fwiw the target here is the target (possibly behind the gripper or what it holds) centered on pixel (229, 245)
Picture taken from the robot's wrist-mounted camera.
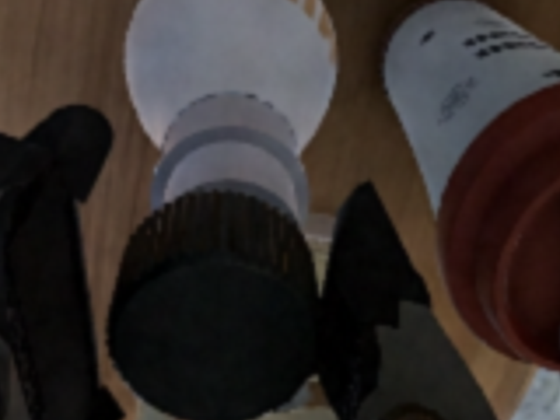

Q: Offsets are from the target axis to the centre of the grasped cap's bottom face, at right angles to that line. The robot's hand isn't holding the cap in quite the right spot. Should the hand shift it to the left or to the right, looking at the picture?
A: It should shift it to the right.
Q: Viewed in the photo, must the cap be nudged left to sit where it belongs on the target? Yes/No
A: No
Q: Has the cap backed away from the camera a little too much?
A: No
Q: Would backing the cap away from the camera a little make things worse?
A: No
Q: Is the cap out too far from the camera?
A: No
